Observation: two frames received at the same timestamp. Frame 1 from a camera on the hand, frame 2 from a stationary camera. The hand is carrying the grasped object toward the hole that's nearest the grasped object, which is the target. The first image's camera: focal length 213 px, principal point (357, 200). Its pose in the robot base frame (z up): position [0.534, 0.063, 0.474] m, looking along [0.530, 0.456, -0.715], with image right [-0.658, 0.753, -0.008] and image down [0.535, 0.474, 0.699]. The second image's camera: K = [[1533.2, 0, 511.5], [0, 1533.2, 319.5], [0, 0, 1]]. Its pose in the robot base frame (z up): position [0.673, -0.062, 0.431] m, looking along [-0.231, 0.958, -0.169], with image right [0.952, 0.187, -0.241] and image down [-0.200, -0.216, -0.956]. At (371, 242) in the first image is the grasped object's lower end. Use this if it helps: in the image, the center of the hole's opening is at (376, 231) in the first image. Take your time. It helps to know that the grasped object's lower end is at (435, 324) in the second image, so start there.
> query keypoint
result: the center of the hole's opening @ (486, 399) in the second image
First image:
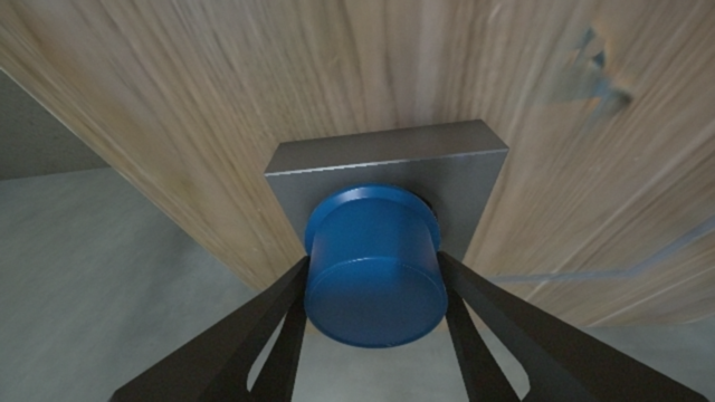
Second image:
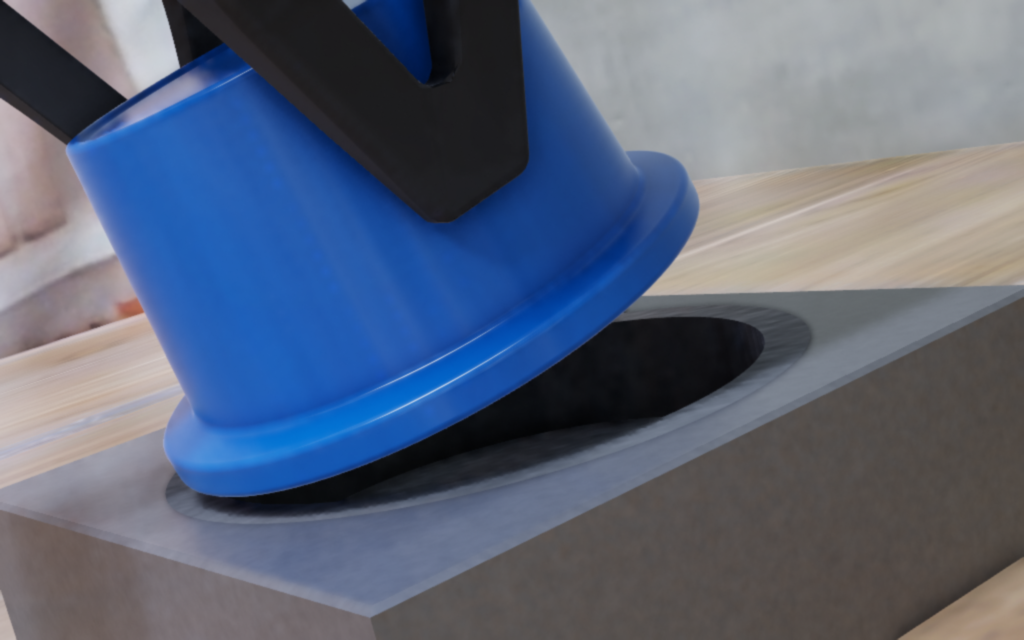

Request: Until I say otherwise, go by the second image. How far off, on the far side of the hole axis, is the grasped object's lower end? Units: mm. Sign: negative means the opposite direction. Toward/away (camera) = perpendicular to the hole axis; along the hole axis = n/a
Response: -7

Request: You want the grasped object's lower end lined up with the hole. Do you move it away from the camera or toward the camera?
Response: Away

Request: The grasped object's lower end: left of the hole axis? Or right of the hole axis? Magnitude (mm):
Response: Left, 4 mm

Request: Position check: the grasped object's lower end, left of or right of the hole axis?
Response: Left

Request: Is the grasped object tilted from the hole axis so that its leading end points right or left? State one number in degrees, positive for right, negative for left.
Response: +14

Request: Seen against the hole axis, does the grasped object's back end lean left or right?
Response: Left

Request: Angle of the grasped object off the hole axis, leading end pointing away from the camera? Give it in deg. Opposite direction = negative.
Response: +8

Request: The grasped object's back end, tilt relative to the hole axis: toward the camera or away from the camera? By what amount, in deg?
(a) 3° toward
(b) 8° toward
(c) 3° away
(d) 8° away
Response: b
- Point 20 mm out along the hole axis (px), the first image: (378, 257)
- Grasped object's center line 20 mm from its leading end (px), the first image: (372, 266)
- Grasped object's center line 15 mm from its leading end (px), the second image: (385, 233)
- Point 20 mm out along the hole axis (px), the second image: (452, 268)
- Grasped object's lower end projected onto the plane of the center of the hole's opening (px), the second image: (460, 417)
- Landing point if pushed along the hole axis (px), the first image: (370, 225)

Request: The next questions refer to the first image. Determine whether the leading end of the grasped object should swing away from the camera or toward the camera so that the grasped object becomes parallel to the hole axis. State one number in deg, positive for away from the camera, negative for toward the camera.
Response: -16

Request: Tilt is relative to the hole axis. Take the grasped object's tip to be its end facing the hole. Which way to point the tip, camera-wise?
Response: Toward the camera.

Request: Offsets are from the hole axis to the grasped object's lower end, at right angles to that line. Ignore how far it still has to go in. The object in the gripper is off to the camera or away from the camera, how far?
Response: To the camera, 7 mm.

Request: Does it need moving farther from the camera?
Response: Yes.
